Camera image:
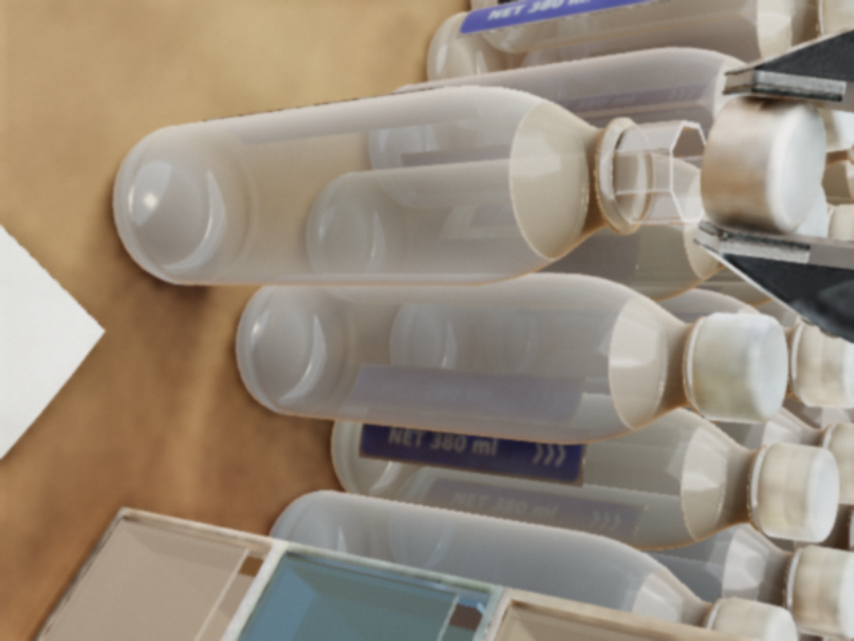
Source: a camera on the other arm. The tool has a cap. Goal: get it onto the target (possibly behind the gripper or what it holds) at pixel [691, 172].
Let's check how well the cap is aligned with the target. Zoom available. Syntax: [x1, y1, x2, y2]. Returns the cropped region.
[644, 70, 854, 280]
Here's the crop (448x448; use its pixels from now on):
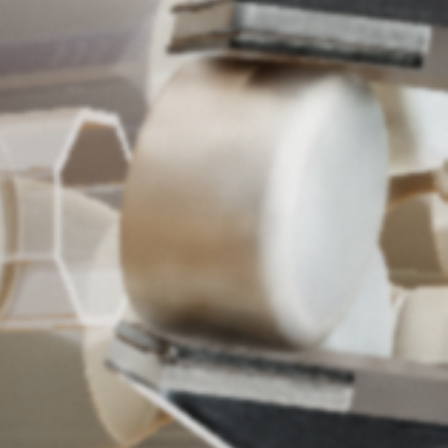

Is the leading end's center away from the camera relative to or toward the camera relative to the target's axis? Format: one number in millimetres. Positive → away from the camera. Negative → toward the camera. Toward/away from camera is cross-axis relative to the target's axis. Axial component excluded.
3.3

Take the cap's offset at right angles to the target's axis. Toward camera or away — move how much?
3.3 mm toward the camera.

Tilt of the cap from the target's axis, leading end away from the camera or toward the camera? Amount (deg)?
Away, 4 degrees

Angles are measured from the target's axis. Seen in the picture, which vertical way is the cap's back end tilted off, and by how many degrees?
Down, 11°

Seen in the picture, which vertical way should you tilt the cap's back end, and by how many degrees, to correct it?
Up, 11°
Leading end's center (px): [184, 196]
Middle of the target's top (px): [100, 218]
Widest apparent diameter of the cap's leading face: 284 px
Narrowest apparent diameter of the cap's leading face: 118 px
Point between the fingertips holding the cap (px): [174, 193]
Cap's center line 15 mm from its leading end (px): [311, 212]
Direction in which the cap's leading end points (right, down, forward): [-0.75, -0.22, 0.62]
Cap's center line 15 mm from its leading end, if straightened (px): [316, 186]
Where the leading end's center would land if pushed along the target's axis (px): [110, 201]
